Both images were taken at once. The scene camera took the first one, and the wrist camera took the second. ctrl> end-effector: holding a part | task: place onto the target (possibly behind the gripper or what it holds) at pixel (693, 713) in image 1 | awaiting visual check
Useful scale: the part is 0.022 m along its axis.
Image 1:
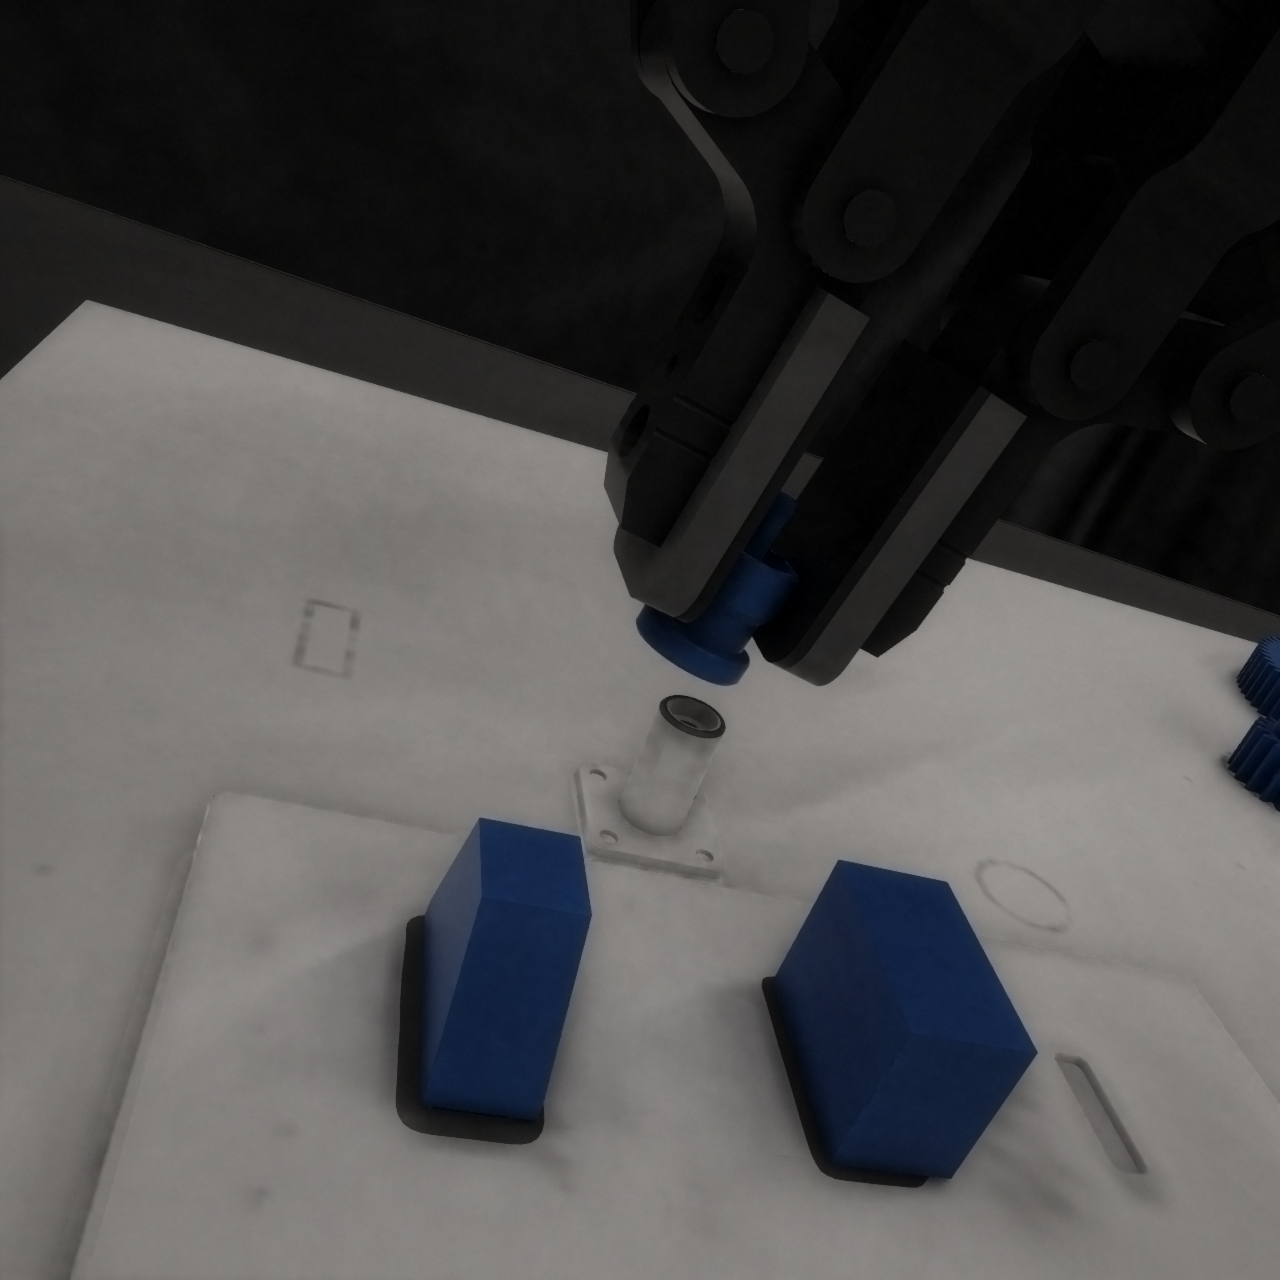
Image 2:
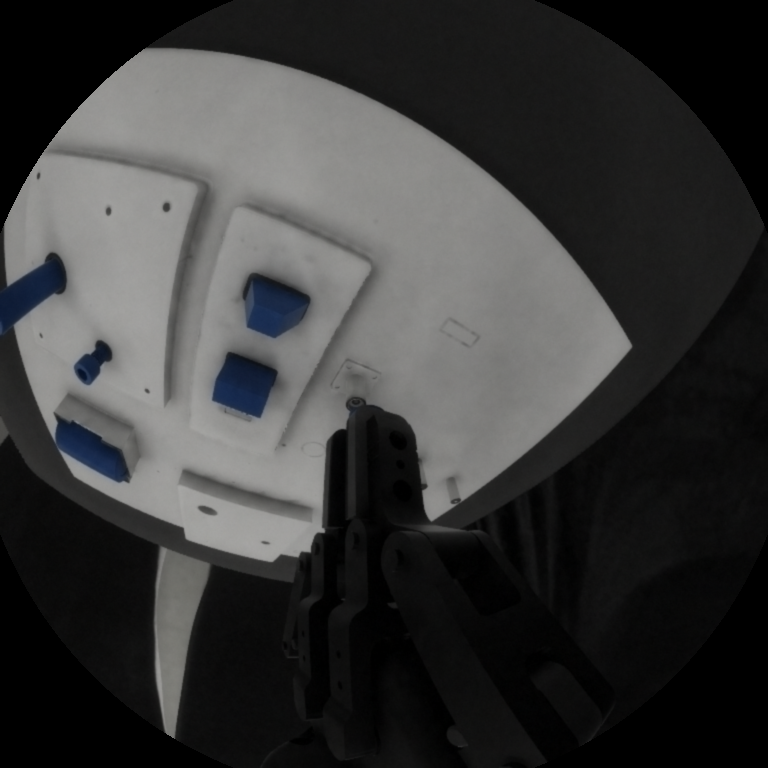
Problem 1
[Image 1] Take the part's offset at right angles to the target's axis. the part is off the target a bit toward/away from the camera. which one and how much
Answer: away, 2 mm
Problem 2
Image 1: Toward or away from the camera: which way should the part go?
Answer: Toward the camera
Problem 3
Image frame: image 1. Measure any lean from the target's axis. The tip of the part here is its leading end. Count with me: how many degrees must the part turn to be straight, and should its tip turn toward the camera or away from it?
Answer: 9 degrees, away from the camera.
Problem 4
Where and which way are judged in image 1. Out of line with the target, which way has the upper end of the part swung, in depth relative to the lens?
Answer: Away from the lens
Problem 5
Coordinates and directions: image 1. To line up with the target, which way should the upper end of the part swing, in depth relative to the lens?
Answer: Toward the lens
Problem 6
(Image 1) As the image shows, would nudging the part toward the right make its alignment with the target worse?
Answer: No
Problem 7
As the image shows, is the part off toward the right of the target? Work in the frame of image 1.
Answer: No
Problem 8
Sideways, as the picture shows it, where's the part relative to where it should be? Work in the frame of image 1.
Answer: Too far left
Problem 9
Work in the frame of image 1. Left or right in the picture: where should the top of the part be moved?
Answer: Left
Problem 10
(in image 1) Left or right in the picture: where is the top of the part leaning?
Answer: Right
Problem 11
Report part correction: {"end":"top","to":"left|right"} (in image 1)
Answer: {"end":"top","to":"left"}
